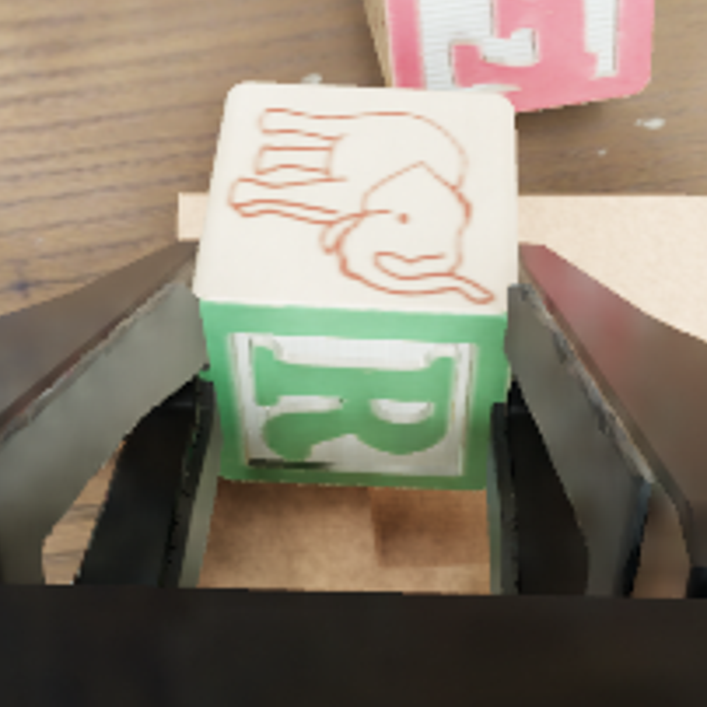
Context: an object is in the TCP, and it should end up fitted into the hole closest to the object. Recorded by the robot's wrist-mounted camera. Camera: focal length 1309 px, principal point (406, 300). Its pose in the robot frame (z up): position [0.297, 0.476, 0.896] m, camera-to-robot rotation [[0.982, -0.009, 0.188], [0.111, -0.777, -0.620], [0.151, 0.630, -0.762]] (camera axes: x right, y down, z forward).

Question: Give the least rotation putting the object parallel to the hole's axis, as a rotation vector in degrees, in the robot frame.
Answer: [8, 2, -6]
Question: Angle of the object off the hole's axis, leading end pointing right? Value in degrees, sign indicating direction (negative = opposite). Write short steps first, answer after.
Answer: Leading end at (362, 375)
30 mm back along its center line: (362, 187)
If it were straight, that would be at (402, 219)
The difference has a component of 49.6 px left
At about 10.49 px/mm, that's 49.6 / 10.49 = 4.7 mm
Its tail end leans asin(4.7 / 30) = 9° that way, so its leading end points right
Answer: 9
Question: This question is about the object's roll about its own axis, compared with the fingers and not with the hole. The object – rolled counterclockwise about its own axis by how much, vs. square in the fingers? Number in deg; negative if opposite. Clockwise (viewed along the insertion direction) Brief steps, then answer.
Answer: Across its leading end, its midline runs from (232, 369) to (492, 381)
Square in the fingers, that would run from (232, 370) to (492, 380)
So it's rolled about 0°
Answer: 0
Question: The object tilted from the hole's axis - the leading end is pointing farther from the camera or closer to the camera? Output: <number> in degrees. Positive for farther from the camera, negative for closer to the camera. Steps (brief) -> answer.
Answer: Leading end at (362, 375)
30 mm back along its center line: (362, 187)
If it were straight, that would be at (402, 219)
The difference has a component of 19.5 px farther from the camera
At about 8.37 px/mm, that's 19.5 / 8.37 = 2.3 mm
Its tail end leans asin(2.3 / 30) = 4° that way, so its leading end points closer to the camera
Answer: -4
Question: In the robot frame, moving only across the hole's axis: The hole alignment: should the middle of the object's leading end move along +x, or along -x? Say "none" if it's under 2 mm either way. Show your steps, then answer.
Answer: Move right ≈ 16.8 mm, along [0.91, -0.13, 0.39]
Move farther from the camera ≈ 3.2 mm, along [0.41, 0.29, -0.87]
x: 16.8 × 0.91 + 3.2 × 0.41 = 16.6 mm
Answer: +x
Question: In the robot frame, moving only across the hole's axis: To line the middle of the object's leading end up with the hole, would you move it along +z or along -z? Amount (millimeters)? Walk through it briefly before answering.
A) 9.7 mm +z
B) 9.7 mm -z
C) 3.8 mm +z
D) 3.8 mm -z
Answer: Move right ≈ 16.8 mm, along [0.91, -0.13, 0.39]
Move farther from the camera ≈ 3.2 mm, along [0.41, 0.29, -0.87]
z: 16.8 × 0.39 + 3.2 × -0.87 = 3.8 mm
Answer: C
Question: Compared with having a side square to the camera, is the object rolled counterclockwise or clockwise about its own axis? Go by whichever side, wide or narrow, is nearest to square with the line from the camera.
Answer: Clockwise
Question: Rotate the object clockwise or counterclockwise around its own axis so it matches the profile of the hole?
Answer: Counterclockwise
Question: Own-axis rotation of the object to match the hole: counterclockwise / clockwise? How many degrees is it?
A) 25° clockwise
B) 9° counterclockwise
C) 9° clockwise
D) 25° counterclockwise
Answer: B
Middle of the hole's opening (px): (491, 441)
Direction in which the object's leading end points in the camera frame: [-0.03, 0.64, 0.77]
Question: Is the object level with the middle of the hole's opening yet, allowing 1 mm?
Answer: No
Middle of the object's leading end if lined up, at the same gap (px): (509, 402)
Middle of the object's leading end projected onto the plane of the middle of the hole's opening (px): (352, 415)
